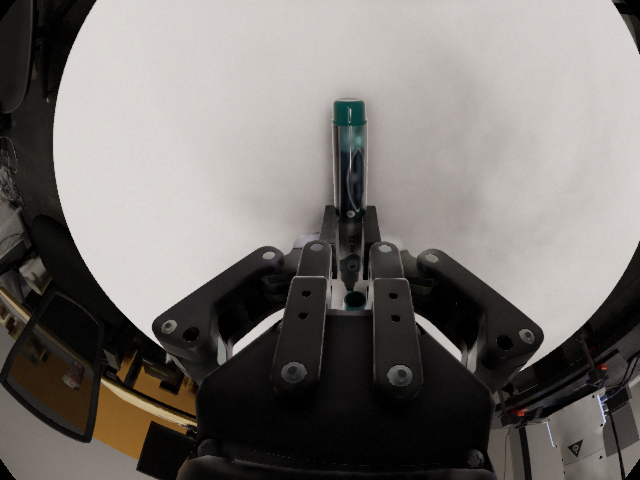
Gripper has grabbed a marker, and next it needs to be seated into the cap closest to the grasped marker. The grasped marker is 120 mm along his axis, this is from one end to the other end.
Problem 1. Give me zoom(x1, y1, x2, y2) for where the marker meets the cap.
zoom(300, 240, 400, 340)
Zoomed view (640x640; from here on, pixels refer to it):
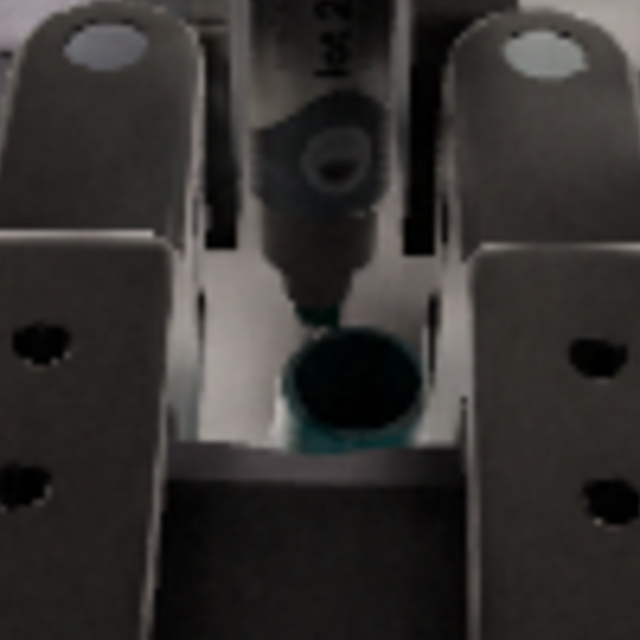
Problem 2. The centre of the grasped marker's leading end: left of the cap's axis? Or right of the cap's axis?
left
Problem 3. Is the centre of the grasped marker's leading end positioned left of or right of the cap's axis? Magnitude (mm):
left, 3.9 mm
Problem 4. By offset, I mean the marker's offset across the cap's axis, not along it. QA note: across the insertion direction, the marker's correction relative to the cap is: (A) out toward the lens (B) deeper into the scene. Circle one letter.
A
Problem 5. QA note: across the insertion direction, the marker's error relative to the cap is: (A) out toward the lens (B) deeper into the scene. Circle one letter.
B
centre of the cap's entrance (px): [357, 380]
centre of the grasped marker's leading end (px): [324, 320]
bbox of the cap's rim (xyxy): [293, 332, 420, 431]
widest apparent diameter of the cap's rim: 127 px
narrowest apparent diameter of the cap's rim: 98 px
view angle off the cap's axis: 39 degrees
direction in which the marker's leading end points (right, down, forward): [0.06, 0.77, 0.63]
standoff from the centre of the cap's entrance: 7.6 mm
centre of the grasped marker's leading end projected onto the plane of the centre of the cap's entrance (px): [321, 366]
